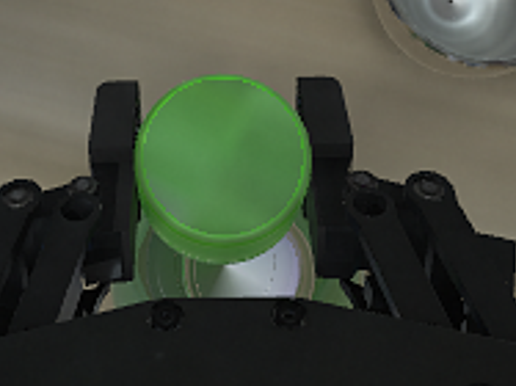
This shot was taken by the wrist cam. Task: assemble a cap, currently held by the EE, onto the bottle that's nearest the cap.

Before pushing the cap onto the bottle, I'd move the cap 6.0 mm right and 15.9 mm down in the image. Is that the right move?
Not yet. Swing the cap's tail end 9.3 degrees down in the image, pivoting on its leading end. Then make that move, and push it straight on.
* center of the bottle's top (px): (251, 270)
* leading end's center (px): (220, 179)
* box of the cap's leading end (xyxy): [138, 100, 303, 264]
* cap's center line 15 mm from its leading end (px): (220, 157)
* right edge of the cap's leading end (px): (303, 178)
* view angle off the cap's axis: 14.0 degrees
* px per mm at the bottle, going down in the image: 5.4
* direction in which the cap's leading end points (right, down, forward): [0.05, 0.45, 0.89]
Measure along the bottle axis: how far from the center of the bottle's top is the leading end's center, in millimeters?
Can't tell exactly when looking along the axis: roughly 6 to 26 mm. A side view would help.
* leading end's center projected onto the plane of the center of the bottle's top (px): (219, 186)
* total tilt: 9.3 degrees
